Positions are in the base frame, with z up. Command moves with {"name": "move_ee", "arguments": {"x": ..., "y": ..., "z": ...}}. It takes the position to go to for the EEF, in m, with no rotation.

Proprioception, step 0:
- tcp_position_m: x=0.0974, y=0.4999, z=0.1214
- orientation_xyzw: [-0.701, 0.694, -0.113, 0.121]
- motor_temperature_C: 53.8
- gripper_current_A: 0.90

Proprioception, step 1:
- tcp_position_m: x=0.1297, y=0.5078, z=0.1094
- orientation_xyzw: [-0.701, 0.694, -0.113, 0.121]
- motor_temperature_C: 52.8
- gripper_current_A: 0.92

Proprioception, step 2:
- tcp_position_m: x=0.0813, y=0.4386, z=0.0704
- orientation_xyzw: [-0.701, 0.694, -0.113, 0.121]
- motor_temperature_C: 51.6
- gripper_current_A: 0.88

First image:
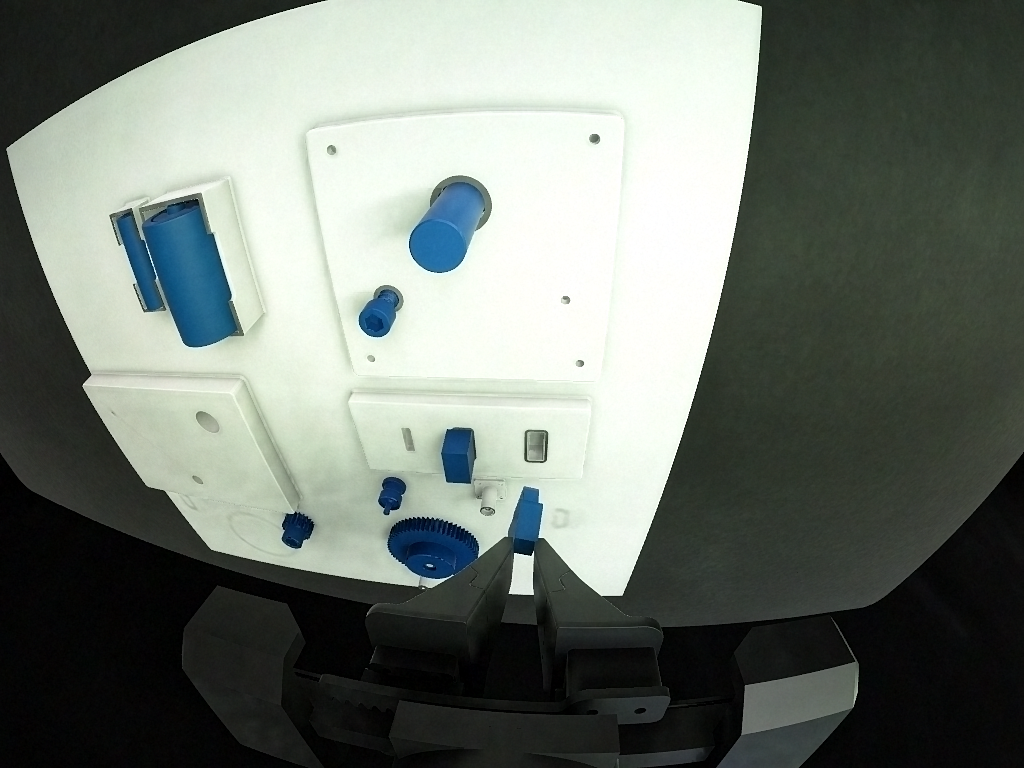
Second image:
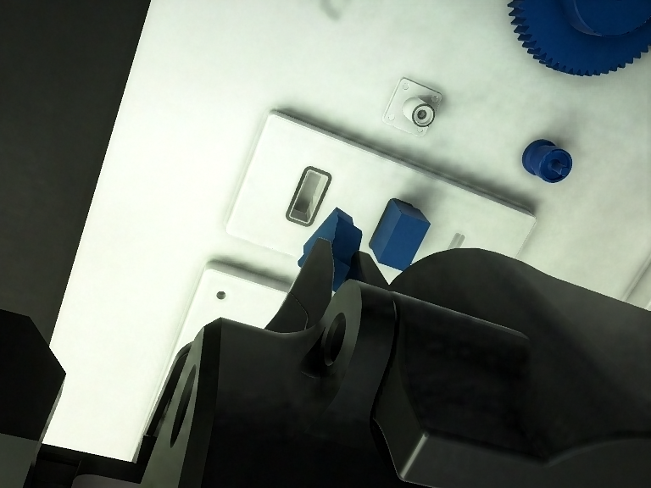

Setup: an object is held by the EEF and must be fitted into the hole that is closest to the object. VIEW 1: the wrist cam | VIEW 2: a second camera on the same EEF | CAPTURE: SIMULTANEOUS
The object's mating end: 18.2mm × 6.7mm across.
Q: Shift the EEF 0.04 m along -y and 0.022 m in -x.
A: {"name": "move_ee", "arguments": {"x": 0.0593, "y": 0.3986, "z": 0.0704}}
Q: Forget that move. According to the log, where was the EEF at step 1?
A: x=0.1297, y=0.5078, z=0.1094
